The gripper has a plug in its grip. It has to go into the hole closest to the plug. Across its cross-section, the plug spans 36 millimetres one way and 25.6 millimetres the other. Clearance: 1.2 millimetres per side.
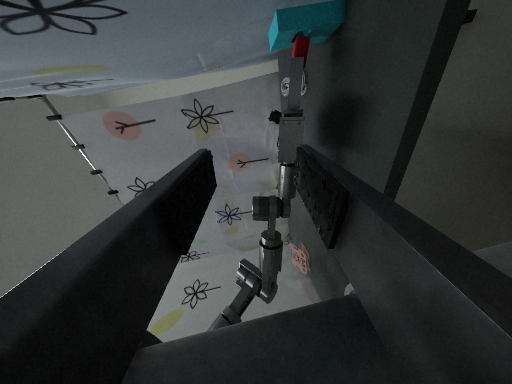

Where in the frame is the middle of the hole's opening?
(300, 36)
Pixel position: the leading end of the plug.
(301, 40)
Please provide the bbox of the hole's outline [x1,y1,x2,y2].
[290, 29, 312, 43]
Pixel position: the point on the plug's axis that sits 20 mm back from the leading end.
(299, 53)
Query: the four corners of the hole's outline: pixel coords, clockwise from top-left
(297, 31), (312, 29), (303, 40), (290, 43)
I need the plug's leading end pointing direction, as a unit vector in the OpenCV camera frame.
[0.08, -0.91, -0.41]
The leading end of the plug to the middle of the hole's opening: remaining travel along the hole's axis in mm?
6 mm
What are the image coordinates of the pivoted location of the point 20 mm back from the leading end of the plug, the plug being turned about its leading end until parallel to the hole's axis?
(302, 53)
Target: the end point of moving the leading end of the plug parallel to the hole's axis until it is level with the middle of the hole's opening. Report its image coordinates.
(301, 36)
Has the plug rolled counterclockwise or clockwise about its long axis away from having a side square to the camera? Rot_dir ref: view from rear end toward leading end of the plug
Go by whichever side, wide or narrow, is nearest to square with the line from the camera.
Clockwise
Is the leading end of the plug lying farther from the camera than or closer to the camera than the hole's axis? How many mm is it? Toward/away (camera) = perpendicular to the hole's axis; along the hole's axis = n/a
Unclear from this view: somewhere between 12 mm closer and 6 mm farther. A closer look or another angle would help.
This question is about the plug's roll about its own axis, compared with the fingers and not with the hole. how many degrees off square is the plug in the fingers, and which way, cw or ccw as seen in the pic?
12.2° cw
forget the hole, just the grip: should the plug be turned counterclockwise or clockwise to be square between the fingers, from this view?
counterclockwise
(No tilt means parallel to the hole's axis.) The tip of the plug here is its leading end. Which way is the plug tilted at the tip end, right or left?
Right
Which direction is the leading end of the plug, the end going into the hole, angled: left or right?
right
